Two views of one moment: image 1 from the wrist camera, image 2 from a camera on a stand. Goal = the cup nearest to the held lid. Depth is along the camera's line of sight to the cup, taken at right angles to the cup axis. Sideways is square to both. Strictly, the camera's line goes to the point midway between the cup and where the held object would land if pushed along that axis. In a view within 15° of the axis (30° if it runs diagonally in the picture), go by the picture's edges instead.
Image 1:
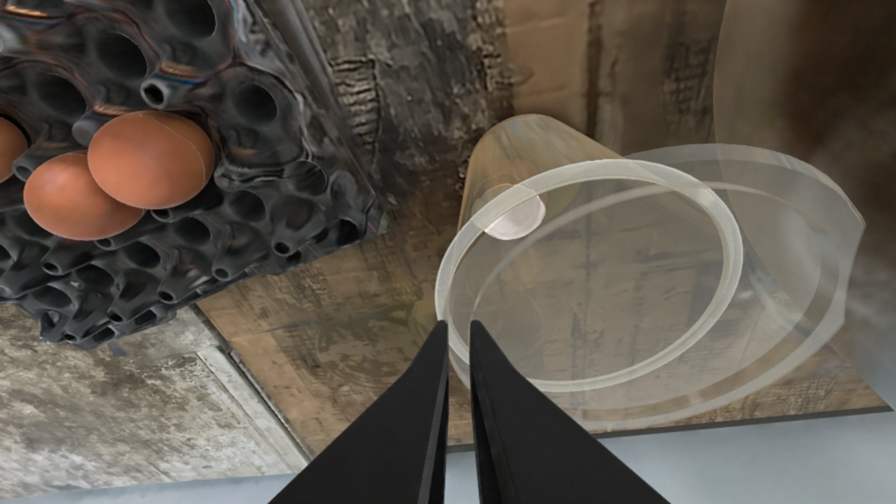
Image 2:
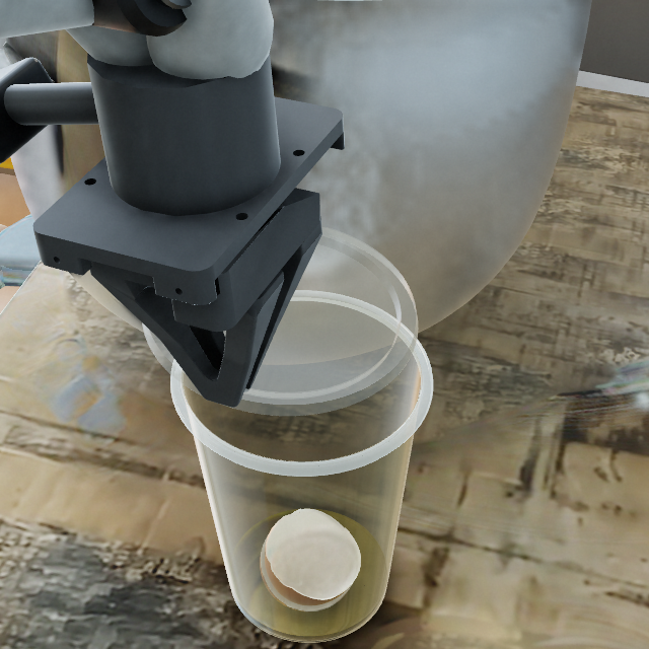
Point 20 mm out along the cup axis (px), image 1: (600, 346)
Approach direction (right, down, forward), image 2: [-0.02, 0.75, 0.66]
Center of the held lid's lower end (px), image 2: (280, 314)
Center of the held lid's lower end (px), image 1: (630, 323)
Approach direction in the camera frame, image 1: [0.01, -0.57, 0.82]
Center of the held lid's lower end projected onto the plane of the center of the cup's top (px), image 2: (280, 354)
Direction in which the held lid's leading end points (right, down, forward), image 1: [0.01, -0.63, 0.78]
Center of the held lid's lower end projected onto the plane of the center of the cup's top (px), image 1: (605, 277)
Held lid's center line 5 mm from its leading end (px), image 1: (637, 337)
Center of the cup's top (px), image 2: (302, 372)
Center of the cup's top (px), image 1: (582, 304)
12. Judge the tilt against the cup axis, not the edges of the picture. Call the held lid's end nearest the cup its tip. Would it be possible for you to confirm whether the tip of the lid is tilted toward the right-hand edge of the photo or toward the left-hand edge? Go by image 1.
It is tilted toward the right-hand edge.
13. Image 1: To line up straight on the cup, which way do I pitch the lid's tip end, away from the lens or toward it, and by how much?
Away from the lens, 3°
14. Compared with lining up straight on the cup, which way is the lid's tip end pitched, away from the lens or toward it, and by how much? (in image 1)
Toward the lens, 3°
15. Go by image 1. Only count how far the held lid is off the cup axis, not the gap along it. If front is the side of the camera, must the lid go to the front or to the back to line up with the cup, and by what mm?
To the back, 8.5 mm.
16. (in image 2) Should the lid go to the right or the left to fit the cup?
It should go to the right.
